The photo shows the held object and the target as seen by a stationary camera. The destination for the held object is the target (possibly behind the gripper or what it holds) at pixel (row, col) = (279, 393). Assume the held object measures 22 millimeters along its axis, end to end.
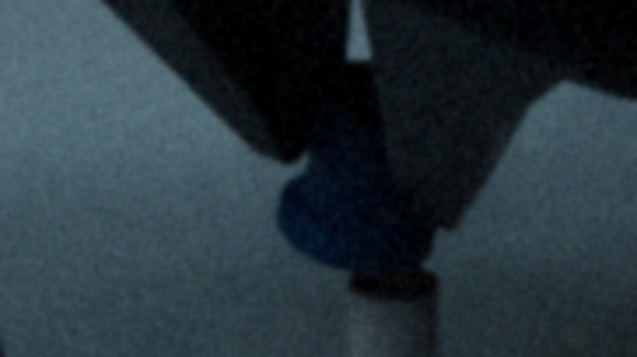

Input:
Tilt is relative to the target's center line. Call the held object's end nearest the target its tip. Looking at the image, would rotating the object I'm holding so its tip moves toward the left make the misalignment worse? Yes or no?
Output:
Yes

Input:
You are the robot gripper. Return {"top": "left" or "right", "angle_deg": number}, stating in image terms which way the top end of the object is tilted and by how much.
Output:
{"top": "right", "angle_deg": 12.9}

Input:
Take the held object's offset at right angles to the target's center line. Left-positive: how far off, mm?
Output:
3.7 mm

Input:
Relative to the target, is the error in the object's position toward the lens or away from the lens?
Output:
Away from the lens

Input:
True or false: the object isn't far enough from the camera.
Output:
False

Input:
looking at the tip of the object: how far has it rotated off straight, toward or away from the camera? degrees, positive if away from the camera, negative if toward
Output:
+6.0°
